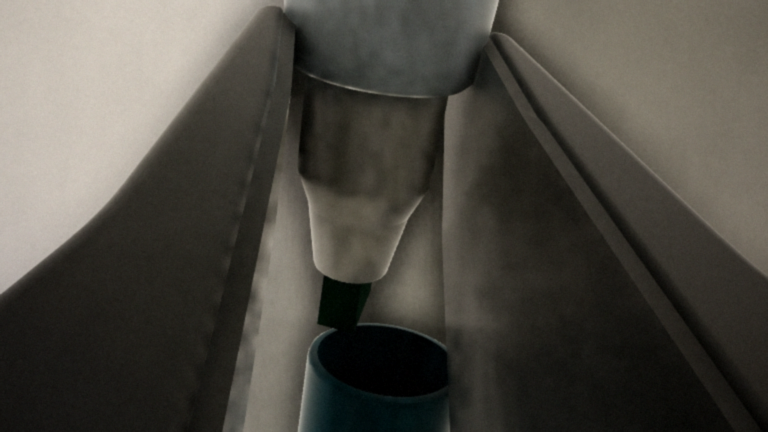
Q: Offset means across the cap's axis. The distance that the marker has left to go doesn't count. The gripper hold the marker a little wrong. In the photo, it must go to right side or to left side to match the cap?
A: Right side

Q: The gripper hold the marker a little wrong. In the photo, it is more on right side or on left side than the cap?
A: Left side

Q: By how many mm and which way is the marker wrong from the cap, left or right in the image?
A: 4.6 mm left

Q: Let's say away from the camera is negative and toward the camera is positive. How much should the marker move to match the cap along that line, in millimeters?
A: +1.7 mm

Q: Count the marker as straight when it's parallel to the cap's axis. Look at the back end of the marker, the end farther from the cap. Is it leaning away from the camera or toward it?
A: Toward it
